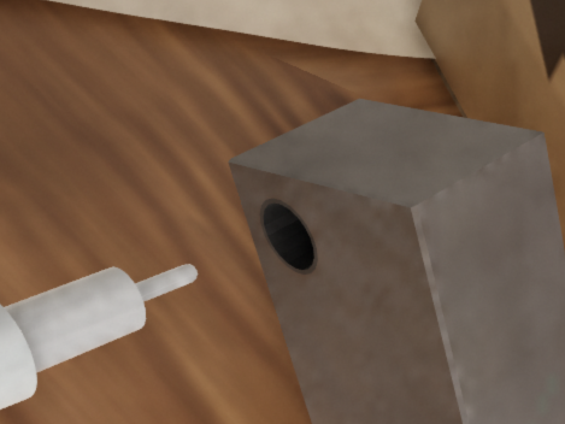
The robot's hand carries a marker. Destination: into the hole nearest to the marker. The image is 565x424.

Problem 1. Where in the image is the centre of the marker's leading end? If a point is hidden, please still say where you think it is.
(195, 270)

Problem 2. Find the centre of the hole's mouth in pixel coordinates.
(288, 236)

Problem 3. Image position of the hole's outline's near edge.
(305, 228)

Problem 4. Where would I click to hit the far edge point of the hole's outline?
(272, 245)

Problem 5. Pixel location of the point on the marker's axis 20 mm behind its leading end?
(47, 329)

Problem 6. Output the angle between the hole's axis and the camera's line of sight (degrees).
61°

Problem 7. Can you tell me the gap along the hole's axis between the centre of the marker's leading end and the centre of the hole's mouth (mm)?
12 mm

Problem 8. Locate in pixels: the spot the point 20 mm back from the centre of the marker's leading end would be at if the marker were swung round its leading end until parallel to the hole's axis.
(52, 346)

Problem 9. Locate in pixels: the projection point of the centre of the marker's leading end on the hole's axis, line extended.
(213, 277)

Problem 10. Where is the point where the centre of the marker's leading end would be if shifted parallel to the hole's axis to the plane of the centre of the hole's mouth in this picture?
(270, 230)

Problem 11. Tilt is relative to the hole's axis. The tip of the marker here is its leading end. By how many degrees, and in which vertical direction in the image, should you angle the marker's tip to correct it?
6° up

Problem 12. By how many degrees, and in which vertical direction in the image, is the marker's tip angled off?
6° down

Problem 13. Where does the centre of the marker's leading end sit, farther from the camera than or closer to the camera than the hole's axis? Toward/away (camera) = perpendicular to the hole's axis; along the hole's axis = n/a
farther

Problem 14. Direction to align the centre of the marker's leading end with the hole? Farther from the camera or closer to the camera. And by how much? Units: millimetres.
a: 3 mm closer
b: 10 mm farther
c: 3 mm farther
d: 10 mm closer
a

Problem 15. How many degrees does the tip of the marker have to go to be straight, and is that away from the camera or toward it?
4°, toward the camera

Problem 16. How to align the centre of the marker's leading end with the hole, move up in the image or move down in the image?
down

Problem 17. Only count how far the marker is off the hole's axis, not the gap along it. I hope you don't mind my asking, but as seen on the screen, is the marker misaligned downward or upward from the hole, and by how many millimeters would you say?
Upward, 2 mm
